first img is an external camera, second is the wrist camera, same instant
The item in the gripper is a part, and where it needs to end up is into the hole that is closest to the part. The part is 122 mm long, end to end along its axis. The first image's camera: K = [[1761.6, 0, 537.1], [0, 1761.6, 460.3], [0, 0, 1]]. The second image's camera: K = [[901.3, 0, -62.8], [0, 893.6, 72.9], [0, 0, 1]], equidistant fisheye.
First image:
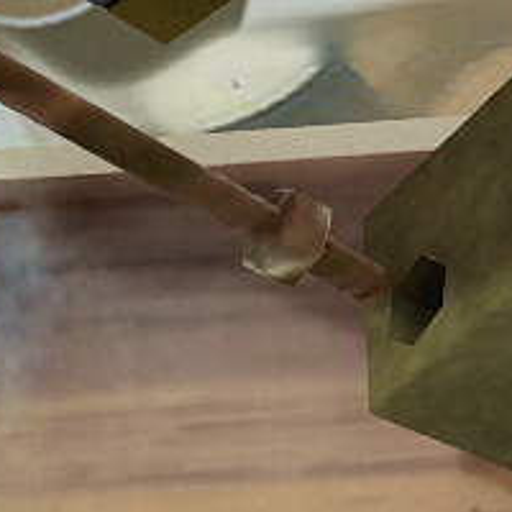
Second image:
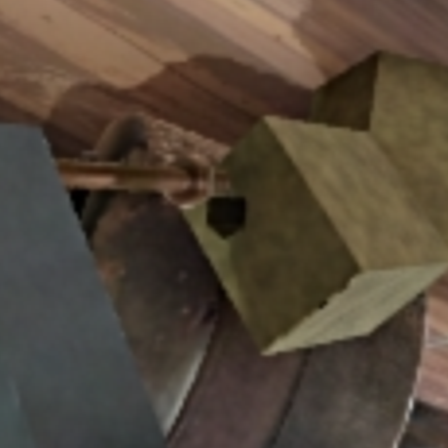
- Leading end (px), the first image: x=375, y=287
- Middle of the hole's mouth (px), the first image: x=416, y=299
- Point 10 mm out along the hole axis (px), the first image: x=342, y=266
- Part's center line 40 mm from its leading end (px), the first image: x=62, y=111
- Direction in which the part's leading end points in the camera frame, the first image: [0.73, 0.38, 0.57]
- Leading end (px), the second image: x=221, y=182
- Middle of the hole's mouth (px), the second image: x=226, y=212
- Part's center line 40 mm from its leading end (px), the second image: x=96, y=175
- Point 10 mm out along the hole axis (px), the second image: x=196, y=211
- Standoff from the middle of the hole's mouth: 2 mm
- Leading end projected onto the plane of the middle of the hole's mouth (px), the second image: x=228, y=182
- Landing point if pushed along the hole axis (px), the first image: x=391, y=293
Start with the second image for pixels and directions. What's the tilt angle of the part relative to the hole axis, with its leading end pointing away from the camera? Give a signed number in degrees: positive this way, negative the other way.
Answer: 5
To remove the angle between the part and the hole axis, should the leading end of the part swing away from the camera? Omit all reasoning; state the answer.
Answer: No
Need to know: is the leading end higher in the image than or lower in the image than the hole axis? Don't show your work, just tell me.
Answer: Higher
